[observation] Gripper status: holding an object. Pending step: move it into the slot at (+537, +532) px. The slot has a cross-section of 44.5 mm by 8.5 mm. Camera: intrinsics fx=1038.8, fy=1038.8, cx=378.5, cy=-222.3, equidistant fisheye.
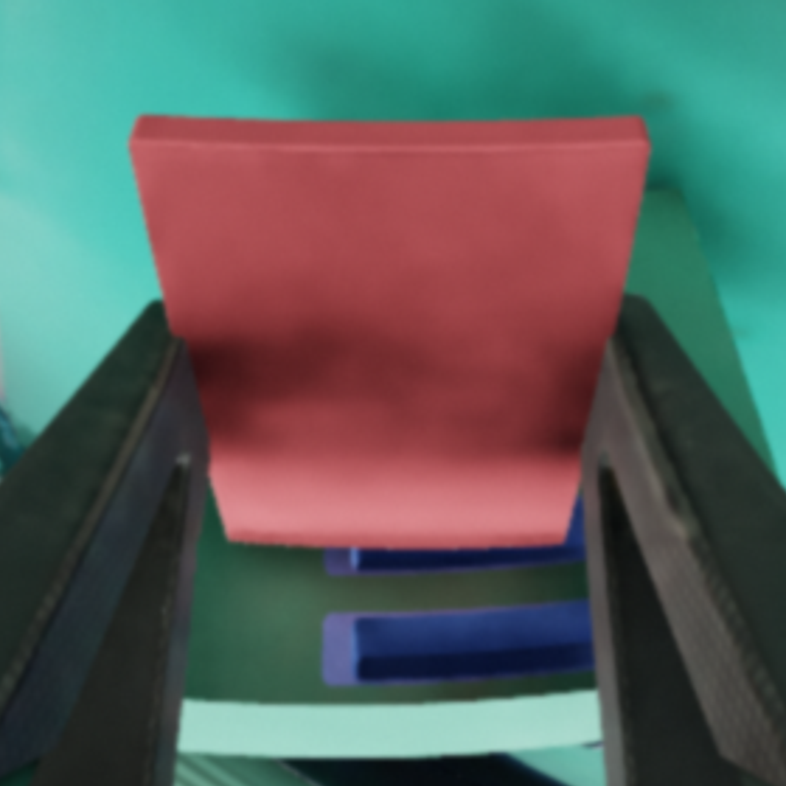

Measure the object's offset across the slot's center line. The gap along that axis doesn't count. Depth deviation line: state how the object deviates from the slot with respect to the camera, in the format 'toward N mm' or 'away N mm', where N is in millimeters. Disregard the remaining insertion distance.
toward 2.1 mm
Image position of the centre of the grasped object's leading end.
[395, 536]
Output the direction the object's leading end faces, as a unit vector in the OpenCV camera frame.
[0.02, 0.93, 0.37]
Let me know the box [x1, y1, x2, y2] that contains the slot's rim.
[351, 482, 722, 571]
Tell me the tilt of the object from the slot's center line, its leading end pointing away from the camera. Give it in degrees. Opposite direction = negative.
0.2
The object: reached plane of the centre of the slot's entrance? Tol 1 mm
yes
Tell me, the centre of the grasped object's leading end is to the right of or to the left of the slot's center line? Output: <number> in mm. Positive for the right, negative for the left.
-16.8
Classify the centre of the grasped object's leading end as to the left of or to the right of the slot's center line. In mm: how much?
16.8 mm left
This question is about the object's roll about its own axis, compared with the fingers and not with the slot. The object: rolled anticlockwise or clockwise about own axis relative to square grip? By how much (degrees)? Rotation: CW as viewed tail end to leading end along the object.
0.6° clockwise
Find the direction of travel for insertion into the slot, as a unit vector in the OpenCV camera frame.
[0.02, 0.93, 0.37]
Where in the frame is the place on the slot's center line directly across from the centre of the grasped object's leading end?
[538, 530]
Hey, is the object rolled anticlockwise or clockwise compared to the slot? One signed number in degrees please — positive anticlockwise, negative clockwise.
-2.7
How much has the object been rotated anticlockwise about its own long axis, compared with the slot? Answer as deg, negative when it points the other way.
-2.7
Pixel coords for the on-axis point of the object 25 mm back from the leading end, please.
[393, 434]
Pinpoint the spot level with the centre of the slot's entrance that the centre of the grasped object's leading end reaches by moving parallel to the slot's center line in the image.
[395, 539]
